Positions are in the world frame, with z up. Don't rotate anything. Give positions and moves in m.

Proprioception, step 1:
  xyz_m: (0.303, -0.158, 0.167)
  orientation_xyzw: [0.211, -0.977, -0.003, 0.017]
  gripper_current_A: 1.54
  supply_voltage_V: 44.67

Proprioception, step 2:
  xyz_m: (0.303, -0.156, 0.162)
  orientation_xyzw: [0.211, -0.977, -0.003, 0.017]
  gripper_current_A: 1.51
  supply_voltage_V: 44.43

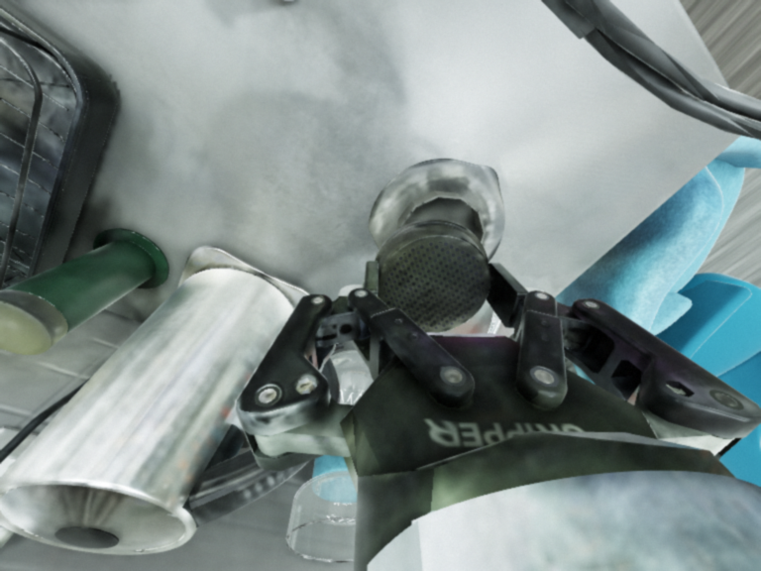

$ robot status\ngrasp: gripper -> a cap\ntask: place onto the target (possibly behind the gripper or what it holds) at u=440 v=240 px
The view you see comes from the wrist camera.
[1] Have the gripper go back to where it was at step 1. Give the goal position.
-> (0.303, -0.158, 0.167)

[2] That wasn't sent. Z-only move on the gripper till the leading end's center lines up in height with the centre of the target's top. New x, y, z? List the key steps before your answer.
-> Now at (0.303, -0.156, 0.162)
Move by (0.000, 0.000, -0.027)
x: 0.303 + 0.000 = 0.303
y: -0.156 + 0.000 = -0.156
z: 0.162 - 0.027 = 0.135
So: (0.303, -0.156, 0.135)
